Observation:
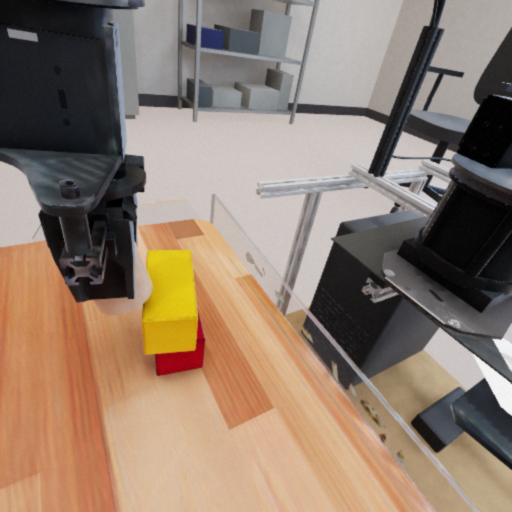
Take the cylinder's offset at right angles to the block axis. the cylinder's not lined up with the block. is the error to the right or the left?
to the left
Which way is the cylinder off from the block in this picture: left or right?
left
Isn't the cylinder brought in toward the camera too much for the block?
Yes
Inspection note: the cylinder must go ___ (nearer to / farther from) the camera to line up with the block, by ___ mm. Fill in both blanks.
Farther from, 13 mm
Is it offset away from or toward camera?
Toward
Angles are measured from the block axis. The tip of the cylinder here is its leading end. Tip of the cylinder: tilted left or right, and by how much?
Right by 14°
